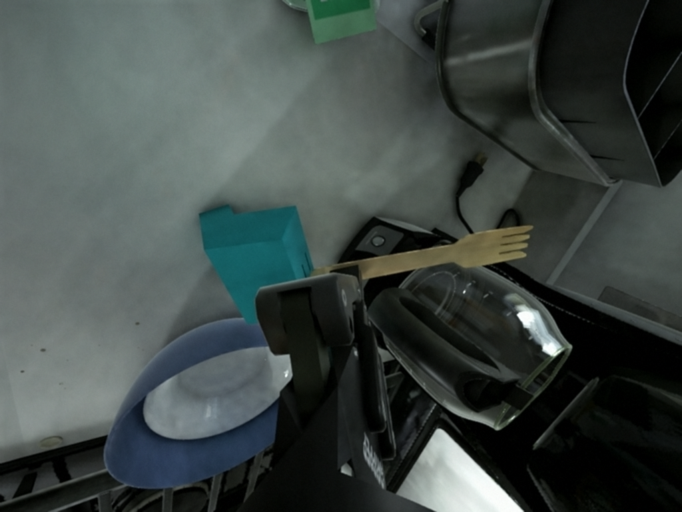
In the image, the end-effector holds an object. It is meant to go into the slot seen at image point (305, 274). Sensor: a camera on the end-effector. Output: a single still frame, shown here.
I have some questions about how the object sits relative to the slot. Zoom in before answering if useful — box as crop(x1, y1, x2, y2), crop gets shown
crop(280, 210, 400, 330)
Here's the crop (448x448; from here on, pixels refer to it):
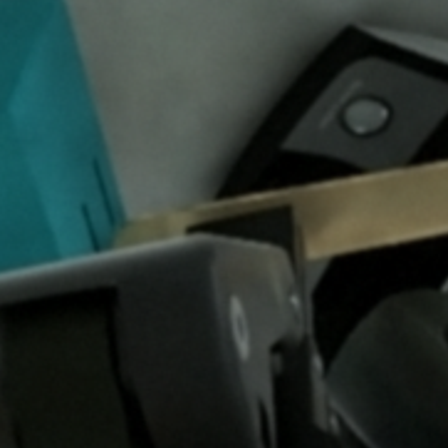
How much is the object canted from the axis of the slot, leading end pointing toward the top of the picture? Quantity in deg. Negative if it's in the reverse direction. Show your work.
Leading end at (112, 259)
50 mm back along its center line: (356, 216)
If it were straight, that would be at (359, 231)
The difference has a component of 15.0 px toward the top of the picture
At about 5.08 px/mm, that's 15.0 / 5.08 = 3.0 mm
Its tail end leans asin(3.0 / 50) = 3° that way, so its leading end points toward the bottom of the picture
=> -3
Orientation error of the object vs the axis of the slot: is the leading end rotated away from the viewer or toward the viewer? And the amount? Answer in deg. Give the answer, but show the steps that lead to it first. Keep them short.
If it were straight, the object would be seen about 76° from end-on
It's seen about 80° from end-on
Its tail end leans 80 - 76 = 4° away from the viewer, so its leading end points toward the viewer
=> 4° toward
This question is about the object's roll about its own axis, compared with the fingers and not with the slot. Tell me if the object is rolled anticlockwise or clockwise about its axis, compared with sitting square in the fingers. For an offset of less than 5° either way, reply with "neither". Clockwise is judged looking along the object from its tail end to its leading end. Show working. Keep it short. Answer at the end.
Across its leading end, its midline runs from (106, 240) to (117, 278)
Square in the fingers, that would run from (106, 240) to (117, 277)
So it's rolled about 2° clockwise
=> neither
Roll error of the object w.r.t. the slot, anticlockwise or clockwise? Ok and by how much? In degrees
5° clockwise
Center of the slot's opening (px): (94, 240)
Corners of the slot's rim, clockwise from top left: (83, 200), (105, 269), (103, 278), (82, 209)
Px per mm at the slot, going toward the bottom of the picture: 5.1
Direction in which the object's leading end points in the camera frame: [-0.98, 0.18, 0.04]
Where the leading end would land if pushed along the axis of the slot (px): (102, 260)
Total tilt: 5°
